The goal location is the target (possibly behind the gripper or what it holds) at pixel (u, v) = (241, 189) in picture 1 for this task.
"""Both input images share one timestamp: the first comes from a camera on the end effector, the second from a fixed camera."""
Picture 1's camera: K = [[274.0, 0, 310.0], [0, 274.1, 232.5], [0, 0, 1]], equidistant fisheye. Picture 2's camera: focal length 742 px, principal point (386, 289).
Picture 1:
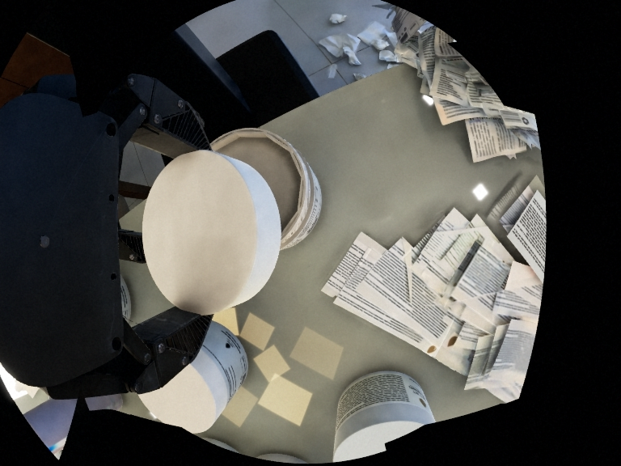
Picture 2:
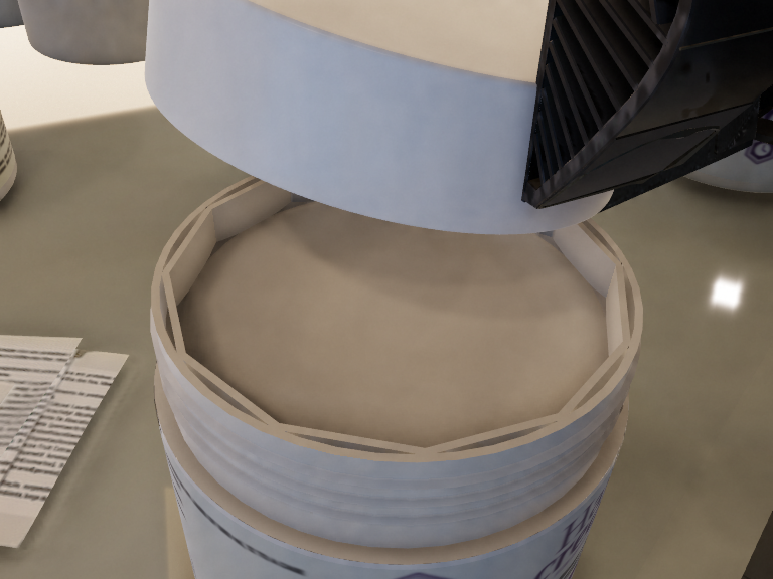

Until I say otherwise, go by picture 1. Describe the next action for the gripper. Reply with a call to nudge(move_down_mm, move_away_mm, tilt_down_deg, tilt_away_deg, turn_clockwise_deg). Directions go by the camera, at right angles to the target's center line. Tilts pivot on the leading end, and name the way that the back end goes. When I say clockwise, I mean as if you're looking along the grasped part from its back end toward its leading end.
nudge(-32.3, -6.9, -2, -13, 0)
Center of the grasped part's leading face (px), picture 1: (215, 232)
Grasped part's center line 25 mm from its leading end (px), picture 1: (188, 232)
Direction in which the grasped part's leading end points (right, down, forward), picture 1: [0.35, -0.01, 0.94]
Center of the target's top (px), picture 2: (398, 268)
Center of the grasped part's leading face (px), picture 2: (388, 111)
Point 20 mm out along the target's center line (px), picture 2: (404, 180)
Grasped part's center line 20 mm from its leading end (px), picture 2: (412, 18)
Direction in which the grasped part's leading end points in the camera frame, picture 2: [-0.24, 0.81, 0.54]
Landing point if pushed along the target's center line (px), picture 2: (385, 180)
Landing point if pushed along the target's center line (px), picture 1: (226, 231)
